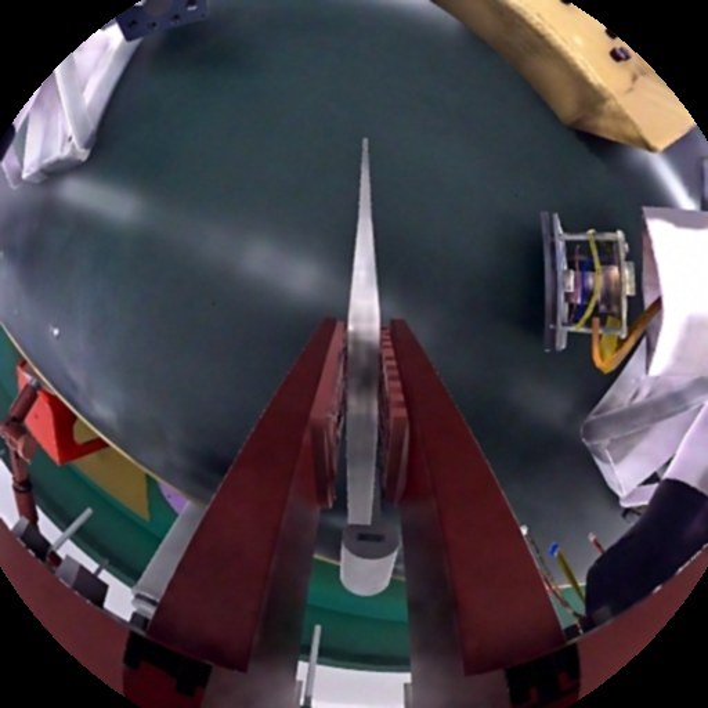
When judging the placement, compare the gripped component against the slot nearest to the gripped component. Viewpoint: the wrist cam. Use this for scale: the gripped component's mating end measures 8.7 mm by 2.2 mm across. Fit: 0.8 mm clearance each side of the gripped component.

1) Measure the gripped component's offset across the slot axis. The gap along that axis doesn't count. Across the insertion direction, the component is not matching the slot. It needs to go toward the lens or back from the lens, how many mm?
Back from the lens, 2.9 mm.

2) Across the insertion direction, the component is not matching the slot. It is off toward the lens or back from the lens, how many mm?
Toward the lens, 2.9 mm.

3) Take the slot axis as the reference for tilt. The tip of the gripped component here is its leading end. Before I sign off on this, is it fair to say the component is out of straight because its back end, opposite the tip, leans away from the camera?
No

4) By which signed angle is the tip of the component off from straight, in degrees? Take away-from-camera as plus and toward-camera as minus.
+2°

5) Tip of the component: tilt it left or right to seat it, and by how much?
Left by 2°

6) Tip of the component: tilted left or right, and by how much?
Right by 2°

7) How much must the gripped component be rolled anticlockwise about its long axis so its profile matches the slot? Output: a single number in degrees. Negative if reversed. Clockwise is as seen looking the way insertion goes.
-1

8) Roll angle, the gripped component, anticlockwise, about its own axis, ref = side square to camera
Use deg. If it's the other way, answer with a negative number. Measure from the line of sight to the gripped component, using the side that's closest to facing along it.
-1

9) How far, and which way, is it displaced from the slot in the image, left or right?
5.2 mm left

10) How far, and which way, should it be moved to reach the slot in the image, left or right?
5.2 mm right

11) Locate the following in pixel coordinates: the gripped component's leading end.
[359, 522]

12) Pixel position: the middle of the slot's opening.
[370, 537]

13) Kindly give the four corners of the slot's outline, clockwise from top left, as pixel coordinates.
[358, 533], [383, 535], [383, 541], [358, 540]

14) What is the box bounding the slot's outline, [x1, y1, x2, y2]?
[358, 533, 383, 541]

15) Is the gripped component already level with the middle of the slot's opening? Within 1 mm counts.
No

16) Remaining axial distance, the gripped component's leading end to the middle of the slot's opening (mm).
12.6 mm

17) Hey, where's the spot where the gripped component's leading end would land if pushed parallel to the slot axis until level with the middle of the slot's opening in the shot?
[357, 541]
